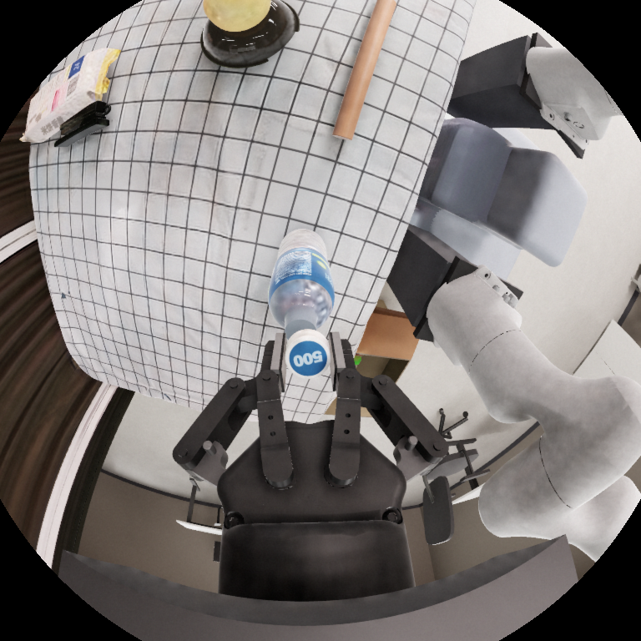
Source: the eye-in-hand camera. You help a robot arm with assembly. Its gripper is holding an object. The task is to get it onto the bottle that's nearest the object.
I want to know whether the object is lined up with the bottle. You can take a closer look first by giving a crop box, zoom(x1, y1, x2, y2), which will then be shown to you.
zoom(250, 290, 350, 390)
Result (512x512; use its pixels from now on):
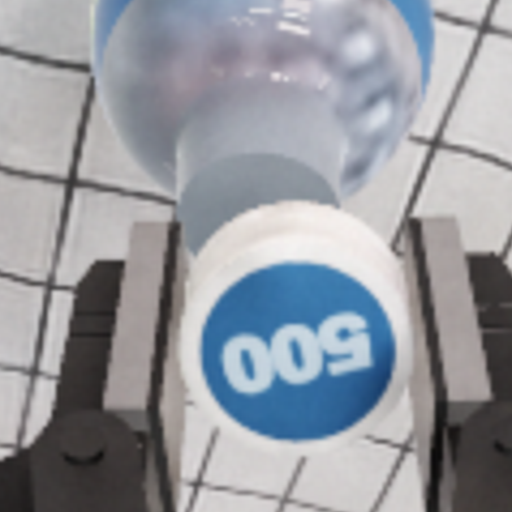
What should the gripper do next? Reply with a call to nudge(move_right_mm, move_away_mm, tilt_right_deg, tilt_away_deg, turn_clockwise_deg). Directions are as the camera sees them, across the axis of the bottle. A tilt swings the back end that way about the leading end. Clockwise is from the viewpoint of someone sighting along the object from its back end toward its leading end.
nudge(-5.3, 0.2, 0, 23, 0)
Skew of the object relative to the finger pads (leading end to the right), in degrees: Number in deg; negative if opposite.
0
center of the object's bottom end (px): [296, 309]
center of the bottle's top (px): [258, 219]
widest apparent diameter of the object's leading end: 225 px
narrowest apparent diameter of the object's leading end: 209 px
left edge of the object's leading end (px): [183, 309]
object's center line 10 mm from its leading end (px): [296, 334]
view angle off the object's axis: 19°
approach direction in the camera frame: [-0.05, -0.58, 0.81]
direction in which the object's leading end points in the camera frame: [-0.06, -0.22, 0.97]
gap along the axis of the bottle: 20.6 mm
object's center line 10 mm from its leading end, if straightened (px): [297, 359]
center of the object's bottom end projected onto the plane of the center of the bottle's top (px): [294, 218]
